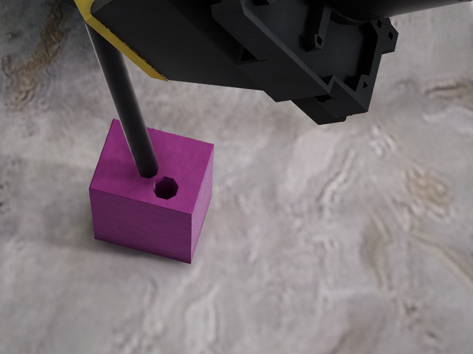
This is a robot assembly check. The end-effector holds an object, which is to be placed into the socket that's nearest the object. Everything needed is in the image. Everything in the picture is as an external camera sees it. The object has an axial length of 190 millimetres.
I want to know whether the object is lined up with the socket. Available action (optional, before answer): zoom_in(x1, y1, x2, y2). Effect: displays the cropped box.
zoom_in(80, 130, 190, 240)
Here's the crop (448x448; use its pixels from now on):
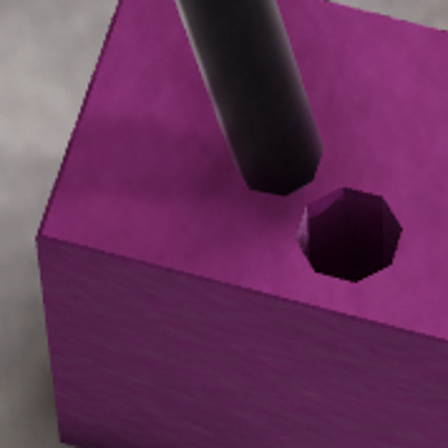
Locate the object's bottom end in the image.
[282, 165]
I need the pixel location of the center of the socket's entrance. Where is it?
[349, 234]
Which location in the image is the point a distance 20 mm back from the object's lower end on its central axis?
[247, 63]
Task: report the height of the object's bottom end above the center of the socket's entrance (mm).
3
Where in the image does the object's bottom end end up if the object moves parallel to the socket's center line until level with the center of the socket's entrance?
[282, 179]
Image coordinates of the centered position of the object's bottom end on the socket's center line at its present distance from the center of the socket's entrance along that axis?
[348, 220]
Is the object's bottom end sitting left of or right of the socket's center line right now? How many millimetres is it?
6 mm left
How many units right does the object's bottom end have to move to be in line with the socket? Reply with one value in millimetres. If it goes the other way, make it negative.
+6
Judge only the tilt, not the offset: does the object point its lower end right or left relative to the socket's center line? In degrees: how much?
8° right
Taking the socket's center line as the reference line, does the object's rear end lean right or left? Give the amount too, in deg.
8° left
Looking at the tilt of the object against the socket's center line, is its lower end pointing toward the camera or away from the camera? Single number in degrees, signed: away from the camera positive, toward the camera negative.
-2
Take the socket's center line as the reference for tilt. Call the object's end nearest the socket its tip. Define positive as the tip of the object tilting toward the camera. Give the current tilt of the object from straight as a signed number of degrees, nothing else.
2
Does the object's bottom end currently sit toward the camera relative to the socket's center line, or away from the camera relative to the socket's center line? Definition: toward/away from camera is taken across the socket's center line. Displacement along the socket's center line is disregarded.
away
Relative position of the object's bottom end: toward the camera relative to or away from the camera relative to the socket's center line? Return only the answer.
away
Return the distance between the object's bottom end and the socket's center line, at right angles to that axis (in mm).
9
